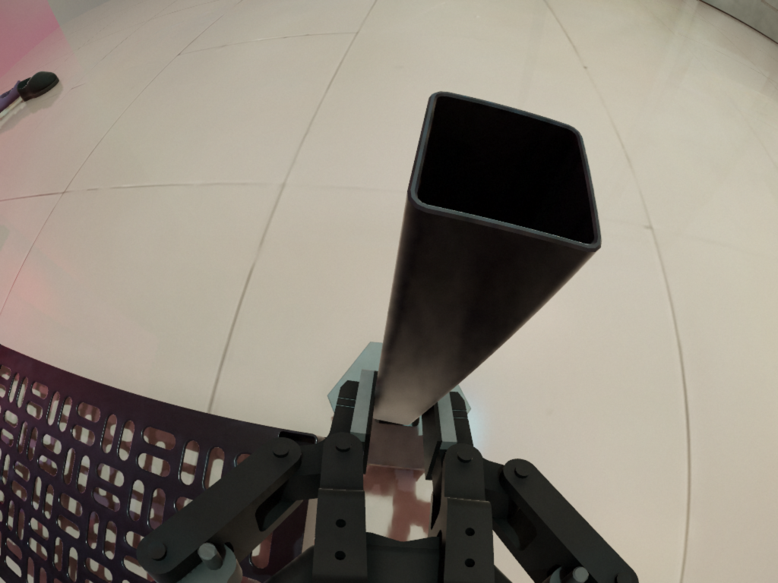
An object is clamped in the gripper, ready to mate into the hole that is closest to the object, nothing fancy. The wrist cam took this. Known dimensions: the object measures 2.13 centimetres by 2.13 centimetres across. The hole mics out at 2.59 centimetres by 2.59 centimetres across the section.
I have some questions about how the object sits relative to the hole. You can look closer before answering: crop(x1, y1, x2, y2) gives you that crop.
crop(310, 350, 430, 470)
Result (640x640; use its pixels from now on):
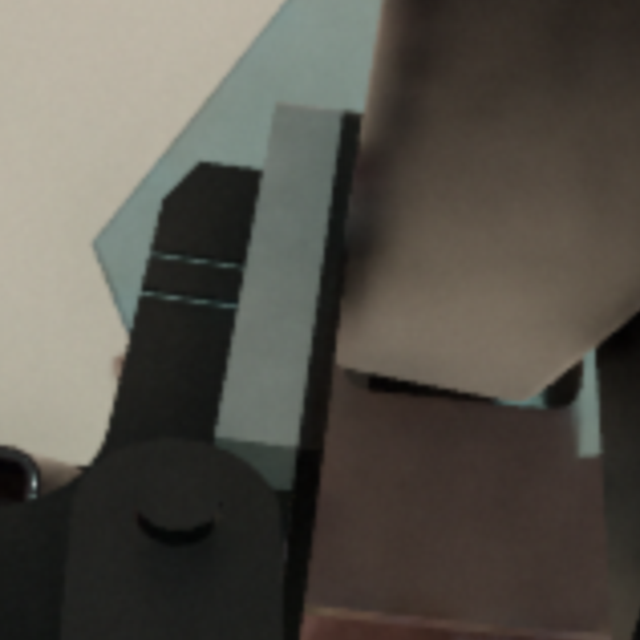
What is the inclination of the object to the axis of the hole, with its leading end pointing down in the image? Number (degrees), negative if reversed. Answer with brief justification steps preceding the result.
Leading end at (450, 280)
50 mm back along its center line: (504, 177)
If it were straight, that would be at (429, 150)
The difference has a component of 27.6 px down in the image
At about 12.91 px/mm, that's 27.6 / 12.91 = 2.1 mm
Its upper end leans asin(2.1 / 50) = 2° that way, so its leading end points up in the image
Answer: -2
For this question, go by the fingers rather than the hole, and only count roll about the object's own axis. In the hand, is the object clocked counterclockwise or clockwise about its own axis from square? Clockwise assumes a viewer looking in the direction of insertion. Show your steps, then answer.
Across its leading end, its midline runs from (344, 258) to (556, 301)
Square in the fingers, that would run from (342, 269) to (558, 291)
So it's rolled about 6° clockwise
Answer: clockwise
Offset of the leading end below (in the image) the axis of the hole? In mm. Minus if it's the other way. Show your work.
Leading end at (450, 280), hole at (471, 284)
Gap along the axis ≈ 22.0 mm
Pushed straight in, it lands at (457, 320)
Its miss has a component of 35.6 px down in the image
Scale that way ≈ 8.91 px/mm
Offset = 35.6 / 8.91 = 4.0 mm
Answer: 4.0
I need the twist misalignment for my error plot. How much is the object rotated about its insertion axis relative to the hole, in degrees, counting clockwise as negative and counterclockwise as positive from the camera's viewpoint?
-5°
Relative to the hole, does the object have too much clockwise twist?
Yes.
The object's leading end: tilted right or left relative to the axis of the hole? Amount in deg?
left, 6 deg
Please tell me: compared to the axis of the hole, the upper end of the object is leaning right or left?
right
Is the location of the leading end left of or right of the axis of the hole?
left
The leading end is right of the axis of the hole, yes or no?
no
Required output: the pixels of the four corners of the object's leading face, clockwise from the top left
(366, 156), (575, 198), (537, 406), (321, 363)
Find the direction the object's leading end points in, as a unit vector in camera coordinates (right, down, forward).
[-0.07, 0.43, 0.90]
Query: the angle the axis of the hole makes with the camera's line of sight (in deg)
11 deg
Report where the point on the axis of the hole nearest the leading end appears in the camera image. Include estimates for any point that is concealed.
(466, 241)
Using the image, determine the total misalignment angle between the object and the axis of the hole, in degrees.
7 deg
